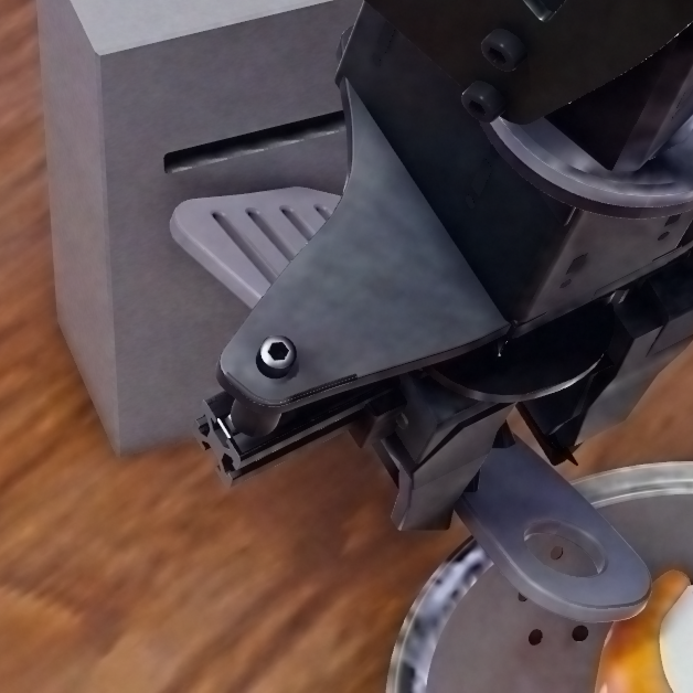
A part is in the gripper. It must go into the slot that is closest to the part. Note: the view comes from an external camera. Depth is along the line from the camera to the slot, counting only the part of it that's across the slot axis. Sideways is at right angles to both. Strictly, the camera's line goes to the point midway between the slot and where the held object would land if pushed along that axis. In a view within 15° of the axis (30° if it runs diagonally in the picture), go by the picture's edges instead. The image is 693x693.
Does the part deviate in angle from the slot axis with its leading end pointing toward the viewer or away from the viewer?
Toward

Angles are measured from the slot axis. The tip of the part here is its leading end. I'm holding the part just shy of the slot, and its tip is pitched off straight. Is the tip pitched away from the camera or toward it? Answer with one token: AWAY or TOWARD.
TOWARD

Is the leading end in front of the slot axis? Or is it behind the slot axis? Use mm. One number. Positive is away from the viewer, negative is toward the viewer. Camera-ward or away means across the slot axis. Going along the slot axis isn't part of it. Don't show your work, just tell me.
+5

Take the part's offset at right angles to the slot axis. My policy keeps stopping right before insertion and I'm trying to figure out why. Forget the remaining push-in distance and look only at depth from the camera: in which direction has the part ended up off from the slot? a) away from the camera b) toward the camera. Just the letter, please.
a

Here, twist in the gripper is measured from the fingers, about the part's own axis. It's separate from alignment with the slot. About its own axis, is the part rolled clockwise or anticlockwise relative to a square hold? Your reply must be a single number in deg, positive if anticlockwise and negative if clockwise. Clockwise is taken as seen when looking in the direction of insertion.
-25

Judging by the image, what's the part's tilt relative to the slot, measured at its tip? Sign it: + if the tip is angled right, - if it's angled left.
-11°

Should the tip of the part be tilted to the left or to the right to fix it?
The tip should be tilted to the right.

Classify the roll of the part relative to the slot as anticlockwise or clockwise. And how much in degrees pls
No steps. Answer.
Clockwise, 24°

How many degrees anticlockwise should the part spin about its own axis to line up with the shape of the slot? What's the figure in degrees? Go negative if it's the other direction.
+24
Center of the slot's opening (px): (286, 134)
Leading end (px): (247, 195)
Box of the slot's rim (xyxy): [163, 94, 406, 175]
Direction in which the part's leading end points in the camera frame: [-0.52, -0.58, 0.62]
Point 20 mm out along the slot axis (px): (329, 217)
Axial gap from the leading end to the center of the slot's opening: 3 mm
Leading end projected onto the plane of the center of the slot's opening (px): (241, 184)
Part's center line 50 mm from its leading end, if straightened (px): (357, 414)
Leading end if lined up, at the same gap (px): (292, 145)
